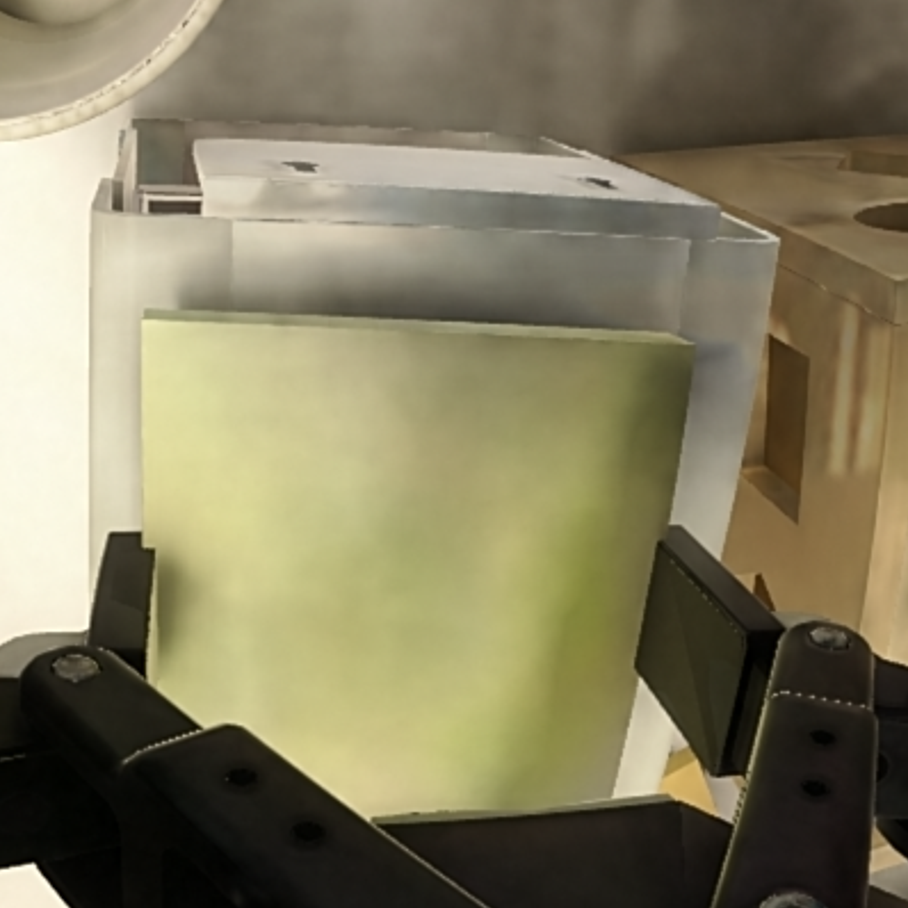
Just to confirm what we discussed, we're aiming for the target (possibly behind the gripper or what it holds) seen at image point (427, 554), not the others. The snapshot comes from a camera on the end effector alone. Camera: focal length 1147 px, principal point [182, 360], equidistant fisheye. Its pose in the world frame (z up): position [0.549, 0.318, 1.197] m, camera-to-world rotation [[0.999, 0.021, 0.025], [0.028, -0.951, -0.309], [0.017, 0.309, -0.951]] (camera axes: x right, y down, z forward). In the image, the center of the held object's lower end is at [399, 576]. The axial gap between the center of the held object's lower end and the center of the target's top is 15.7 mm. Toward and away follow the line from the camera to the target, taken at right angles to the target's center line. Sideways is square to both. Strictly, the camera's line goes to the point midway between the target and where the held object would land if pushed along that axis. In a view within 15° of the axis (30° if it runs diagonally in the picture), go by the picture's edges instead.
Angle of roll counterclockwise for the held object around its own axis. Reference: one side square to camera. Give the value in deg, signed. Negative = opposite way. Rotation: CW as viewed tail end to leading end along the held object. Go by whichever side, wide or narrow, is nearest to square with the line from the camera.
-23
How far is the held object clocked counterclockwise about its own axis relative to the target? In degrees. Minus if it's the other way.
1
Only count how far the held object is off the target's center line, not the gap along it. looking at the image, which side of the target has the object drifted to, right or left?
left
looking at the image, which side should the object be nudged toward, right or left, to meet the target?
right
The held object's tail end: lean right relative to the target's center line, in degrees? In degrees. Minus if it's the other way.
0
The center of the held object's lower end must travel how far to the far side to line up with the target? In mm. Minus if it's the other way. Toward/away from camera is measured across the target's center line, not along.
8
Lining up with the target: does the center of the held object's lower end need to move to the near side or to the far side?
Far side
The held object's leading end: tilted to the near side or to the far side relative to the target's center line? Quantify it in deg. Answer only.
Far side, 2 degrees
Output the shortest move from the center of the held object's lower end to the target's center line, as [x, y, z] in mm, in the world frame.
[8.3, -4.6, 0.0]
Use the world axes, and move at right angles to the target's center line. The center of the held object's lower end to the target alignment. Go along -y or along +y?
-y
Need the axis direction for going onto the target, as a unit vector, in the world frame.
[0.00, 0.00, -1.00]
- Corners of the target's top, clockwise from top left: [203, 178], [699, 203], [578, 820], [180, 835]
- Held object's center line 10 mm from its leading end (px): [411, 609]
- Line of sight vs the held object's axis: 30 degrees
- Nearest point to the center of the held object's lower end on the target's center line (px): [448, 602]
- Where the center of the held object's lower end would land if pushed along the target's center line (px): [380, 529]
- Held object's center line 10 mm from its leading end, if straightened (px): [412, 610]
